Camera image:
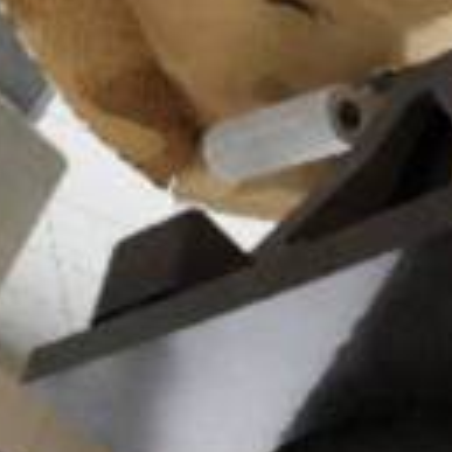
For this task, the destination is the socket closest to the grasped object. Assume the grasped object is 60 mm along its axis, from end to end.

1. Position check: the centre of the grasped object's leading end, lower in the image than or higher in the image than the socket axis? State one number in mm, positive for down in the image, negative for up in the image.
-4.8
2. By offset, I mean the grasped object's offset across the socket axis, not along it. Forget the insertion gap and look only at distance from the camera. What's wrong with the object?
Too far from the camera.
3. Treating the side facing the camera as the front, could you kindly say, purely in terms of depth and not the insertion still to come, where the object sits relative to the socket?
Behind it
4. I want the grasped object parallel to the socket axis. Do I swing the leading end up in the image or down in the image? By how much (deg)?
Hard to tell from this view: probably between 2 deg up and 31 deg down. I'd look again from closer, or from another side.
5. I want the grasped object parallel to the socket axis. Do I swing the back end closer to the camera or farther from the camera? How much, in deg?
Can't tell exactly from this view: somewhere between 22 deg closer and 11 deg farther. A closer look or another angle would help.
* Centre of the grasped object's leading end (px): (378, 83)
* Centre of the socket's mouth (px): (349, 114)
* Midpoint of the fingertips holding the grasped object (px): (447, 71)
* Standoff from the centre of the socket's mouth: 4.8 mm
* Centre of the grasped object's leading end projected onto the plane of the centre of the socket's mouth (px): (362, 88)
